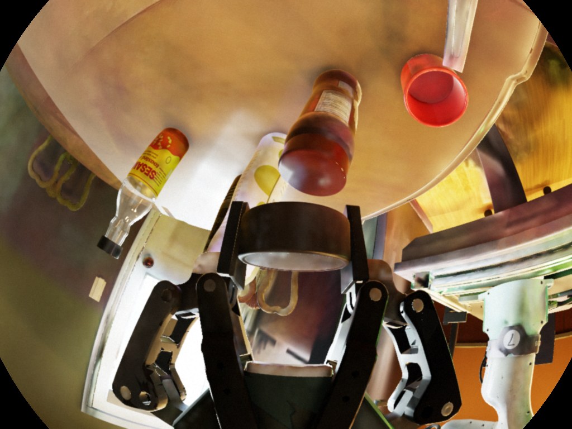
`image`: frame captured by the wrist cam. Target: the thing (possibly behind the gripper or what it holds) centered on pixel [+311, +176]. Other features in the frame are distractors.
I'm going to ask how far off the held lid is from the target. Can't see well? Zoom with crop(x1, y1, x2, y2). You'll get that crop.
crop(180, 100, 370, 290)
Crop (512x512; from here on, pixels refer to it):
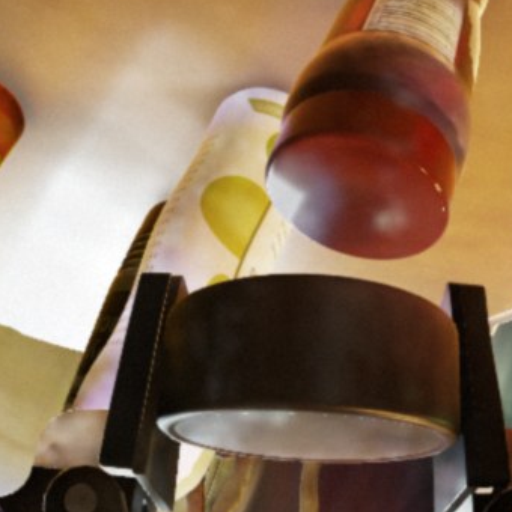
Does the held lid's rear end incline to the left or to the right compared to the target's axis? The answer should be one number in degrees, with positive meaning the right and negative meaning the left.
14.5
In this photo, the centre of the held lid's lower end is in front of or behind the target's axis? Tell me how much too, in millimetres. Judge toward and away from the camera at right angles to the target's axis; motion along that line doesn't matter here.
7 mm in front
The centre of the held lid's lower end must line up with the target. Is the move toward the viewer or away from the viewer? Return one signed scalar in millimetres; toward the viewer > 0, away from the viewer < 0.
-7
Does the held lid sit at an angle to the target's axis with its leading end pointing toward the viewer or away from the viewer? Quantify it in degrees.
5.1° toward
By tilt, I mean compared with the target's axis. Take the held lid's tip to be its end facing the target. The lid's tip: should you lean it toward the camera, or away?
away
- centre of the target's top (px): (354, 206)
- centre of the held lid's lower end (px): (312, 334)
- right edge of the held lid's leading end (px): (452, 343)
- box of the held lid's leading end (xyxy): [167, 270, 457, 374]
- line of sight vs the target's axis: 51.5°
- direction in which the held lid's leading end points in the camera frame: [0.05, -0.93, 0.38]
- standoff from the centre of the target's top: 35 mm
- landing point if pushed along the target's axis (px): (359, 185)
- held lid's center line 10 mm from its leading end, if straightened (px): (295, 386)
